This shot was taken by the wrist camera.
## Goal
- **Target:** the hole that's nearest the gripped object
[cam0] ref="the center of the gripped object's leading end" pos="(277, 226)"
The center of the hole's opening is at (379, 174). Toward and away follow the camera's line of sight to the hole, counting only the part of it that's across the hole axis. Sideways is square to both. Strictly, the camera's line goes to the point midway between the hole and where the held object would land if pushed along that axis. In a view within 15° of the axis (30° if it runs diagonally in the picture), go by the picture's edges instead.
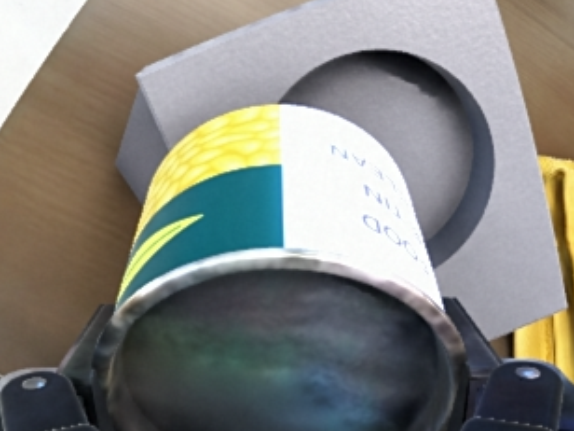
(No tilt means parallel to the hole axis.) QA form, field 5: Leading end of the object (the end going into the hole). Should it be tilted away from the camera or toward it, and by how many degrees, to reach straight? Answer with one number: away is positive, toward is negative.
11°
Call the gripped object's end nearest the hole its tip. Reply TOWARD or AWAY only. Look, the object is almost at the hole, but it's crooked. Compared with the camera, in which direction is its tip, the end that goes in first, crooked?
TOWARD
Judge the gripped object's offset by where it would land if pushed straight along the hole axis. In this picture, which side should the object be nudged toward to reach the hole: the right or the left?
It should be nudged toward the right.
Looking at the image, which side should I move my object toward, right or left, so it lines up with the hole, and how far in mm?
Right, 28.1 mm
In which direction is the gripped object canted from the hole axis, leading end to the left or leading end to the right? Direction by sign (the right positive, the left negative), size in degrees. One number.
11
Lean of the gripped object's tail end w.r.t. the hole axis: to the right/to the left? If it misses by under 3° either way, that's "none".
left
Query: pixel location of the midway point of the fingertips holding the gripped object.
(278, 335)
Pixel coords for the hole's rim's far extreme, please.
(427, 273)
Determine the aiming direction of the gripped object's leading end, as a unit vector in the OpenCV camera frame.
[0.00, -0.63, 0.78]
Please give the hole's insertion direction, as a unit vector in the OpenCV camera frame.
[-0.08, -0.41, 0.91]
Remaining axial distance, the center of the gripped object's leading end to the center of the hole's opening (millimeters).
12.7 mm
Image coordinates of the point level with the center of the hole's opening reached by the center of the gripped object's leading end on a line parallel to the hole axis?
(273, 210)
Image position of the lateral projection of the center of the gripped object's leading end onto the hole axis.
(391, 187)
